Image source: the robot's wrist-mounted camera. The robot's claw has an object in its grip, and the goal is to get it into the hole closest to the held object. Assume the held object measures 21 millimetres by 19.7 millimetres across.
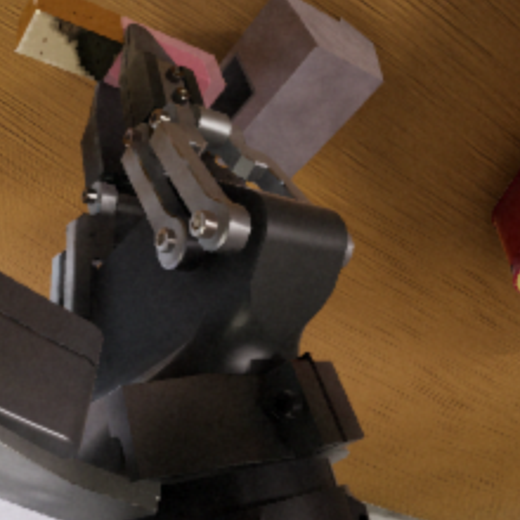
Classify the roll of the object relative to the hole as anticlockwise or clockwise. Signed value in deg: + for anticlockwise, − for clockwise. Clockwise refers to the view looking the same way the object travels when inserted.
0

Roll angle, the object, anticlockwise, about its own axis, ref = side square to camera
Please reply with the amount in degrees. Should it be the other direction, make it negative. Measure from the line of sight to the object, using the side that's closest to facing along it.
-30
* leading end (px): [207, 87]
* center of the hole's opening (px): [227, 94]
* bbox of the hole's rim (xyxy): [205, 55, 252, 133]
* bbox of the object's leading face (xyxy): [190, 55, 227, 120]
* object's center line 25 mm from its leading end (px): [157, 66]
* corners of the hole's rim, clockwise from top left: [235, 55], [252, 93], [218, 133], [205, 94]
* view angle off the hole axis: 57°
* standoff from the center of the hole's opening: 9.4 mm
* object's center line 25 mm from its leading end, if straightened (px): [157, 67]
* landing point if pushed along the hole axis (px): [225, 94]
